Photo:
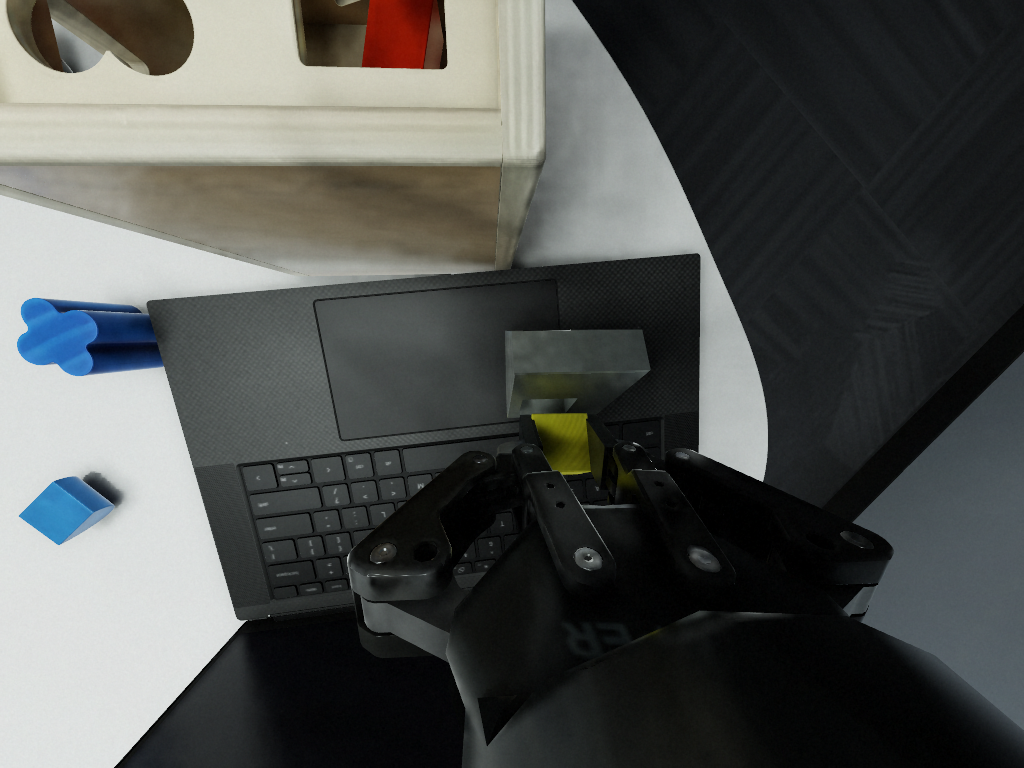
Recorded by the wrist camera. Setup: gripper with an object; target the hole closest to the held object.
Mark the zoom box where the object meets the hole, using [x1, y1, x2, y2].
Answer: [500, 360, 640, 500]
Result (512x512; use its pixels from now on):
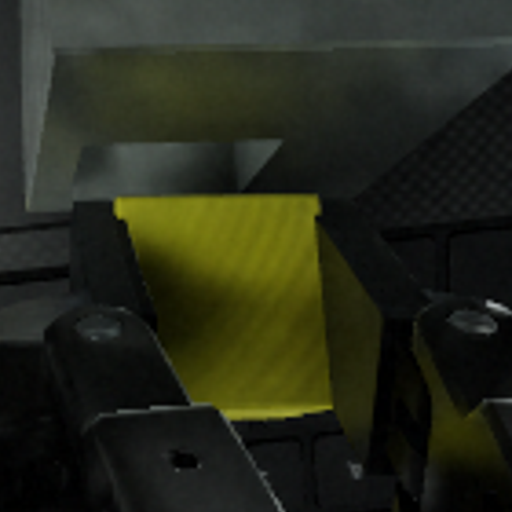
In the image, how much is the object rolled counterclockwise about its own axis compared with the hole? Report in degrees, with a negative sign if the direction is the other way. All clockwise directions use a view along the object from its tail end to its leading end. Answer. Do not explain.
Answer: +1
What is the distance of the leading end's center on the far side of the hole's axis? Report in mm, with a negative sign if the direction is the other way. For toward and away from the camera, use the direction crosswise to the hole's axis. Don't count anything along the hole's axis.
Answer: -5.2
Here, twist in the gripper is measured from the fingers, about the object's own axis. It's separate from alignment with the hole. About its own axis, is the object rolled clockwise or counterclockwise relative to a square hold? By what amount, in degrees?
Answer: 0°
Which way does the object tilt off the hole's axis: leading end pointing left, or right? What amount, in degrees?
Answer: Right, 2°
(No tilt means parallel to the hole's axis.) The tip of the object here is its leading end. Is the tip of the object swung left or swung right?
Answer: It's swung right.
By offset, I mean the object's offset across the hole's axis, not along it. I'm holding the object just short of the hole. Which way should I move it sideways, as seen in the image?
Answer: Left.
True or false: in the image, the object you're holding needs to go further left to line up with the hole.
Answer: True
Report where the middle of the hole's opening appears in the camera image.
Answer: (167, 171)
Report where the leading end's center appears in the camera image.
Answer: (199, 216)
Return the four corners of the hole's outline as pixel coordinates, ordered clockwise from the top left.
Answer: (82, 145), (285, 139), (239, 194), (66, 199)
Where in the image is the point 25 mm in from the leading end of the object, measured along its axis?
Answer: (209, 385)
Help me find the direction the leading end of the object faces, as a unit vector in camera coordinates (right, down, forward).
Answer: [-0.02, -0.95, 0.31]
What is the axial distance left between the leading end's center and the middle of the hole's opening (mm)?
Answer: 8.8 mm
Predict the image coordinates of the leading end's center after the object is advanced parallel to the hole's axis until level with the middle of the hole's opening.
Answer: (194, 161)
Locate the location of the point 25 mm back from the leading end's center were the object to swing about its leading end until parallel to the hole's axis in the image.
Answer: (215, 385)
